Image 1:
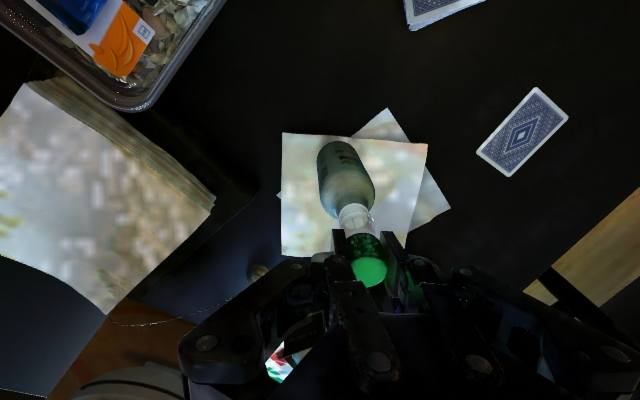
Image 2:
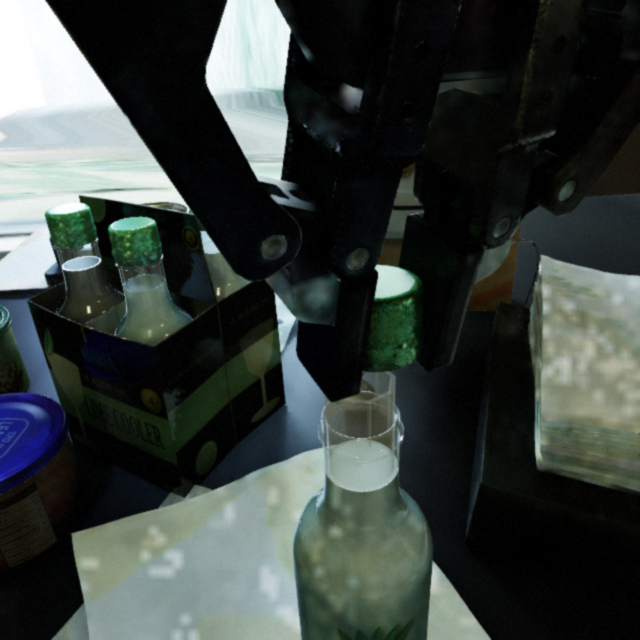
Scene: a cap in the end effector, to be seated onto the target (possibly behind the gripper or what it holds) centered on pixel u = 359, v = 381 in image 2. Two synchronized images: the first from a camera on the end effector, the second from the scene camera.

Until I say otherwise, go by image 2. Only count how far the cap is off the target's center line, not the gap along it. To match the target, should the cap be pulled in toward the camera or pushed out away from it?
Pushed out
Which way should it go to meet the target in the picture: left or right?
Left
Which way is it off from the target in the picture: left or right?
Right
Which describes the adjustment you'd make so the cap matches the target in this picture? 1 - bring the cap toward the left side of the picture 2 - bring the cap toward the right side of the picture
1
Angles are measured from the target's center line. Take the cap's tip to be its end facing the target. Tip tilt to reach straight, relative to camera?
2° away from the camera.
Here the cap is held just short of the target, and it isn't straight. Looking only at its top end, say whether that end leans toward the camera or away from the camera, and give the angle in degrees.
Away from the camera, 2°
